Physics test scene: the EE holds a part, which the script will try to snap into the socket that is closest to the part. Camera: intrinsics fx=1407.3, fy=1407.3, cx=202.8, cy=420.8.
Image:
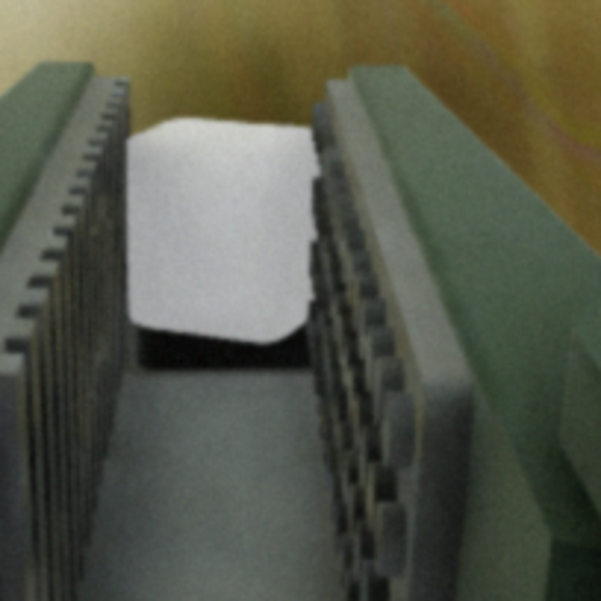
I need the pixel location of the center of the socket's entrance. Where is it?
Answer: (234, 337)
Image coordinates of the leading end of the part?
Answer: (226, 318)
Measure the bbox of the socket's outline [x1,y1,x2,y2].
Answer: [128, 306, 339, 370]
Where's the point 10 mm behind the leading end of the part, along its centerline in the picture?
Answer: (222, 206)
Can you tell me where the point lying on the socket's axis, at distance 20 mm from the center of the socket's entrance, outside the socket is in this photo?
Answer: (230, 114)
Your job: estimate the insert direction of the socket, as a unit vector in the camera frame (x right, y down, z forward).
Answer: [0.02, 0.91, 0.42]
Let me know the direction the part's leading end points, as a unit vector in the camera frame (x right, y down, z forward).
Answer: [0.04, 0.91, 0.42]
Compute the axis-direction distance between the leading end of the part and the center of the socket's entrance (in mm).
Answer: 3
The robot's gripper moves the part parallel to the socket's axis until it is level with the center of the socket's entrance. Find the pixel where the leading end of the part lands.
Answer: (226, 350)
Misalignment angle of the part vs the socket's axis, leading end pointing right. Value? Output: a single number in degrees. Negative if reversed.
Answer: +0.7
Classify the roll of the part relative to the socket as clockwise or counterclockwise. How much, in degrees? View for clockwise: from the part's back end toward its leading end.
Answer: 23.7° clockwise
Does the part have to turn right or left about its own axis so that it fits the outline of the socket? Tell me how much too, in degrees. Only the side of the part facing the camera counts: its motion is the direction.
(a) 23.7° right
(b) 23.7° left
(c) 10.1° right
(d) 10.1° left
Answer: a
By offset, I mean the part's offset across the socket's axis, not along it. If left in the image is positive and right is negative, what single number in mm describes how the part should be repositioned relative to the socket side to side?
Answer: -1 mm
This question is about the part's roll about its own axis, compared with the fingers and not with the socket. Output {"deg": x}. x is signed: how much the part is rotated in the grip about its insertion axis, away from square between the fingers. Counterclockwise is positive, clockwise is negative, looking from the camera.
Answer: {"deg": -23.9}
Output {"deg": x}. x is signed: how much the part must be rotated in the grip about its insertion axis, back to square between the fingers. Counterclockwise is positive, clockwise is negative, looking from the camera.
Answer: {"deg": 23.9}
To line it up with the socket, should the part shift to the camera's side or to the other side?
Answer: the other side
